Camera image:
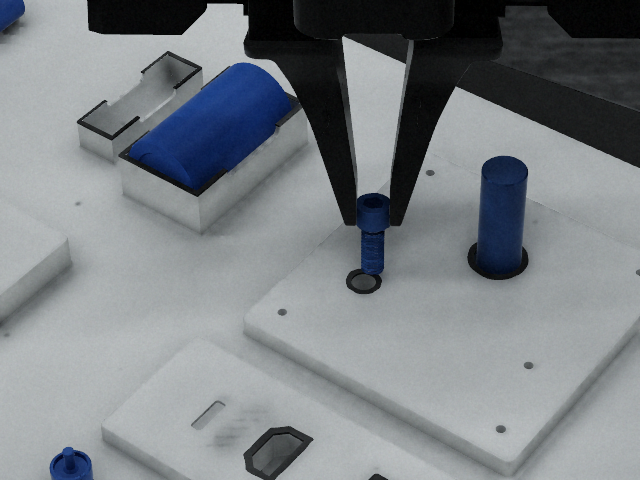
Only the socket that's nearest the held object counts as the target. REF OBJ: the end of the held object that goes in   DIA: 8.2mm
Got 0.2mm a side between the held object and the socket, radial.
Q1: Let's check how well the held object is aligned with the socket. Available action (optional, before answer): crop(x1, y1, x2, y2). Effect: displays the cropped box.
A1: crop(320, 210, 430, 320)
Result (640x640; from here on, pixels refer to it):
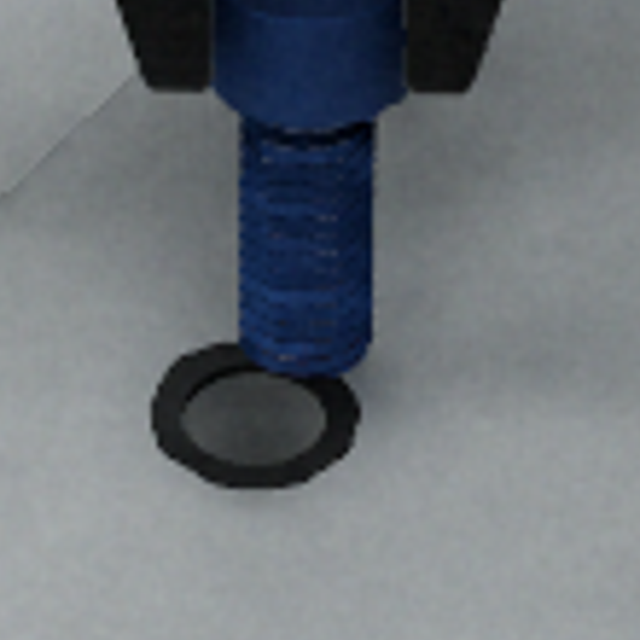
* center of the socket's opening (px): [254, 413]
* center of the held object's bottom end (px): [306, 344]
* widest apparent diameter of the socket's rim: 144 px
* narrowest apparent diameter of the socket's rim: 102 px
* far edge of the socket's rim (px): [254, 362]
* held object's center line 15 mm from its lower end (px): [309, 143]
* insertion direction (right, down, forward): [0.02, 0.72, 0.69]
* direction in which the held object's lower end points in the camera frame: [0.00, 0.81, 0.58]
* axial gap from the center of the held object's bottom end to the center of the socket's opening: 1.2 mm
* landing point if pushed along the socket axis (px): [306, 358]
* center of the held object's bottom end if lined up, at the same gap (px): [254, 399]
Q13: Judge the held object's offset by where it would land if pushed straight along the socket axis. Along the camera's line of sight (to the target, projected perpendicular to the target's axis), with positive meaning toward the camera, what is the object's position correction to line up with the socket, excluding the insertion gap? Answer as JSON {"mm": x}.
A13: {"mm": 4.8}
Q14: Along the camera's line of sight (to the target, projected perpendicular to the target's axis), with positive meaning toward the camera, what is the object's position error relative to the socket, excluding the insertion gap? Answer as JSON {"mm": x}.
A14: {"mm": -4.8}
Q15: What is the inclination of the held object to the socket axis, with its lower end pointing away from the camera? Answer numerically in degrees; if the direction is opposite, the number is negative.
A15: -8
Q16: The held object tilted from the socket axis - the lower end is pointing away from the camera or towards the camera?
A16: towards
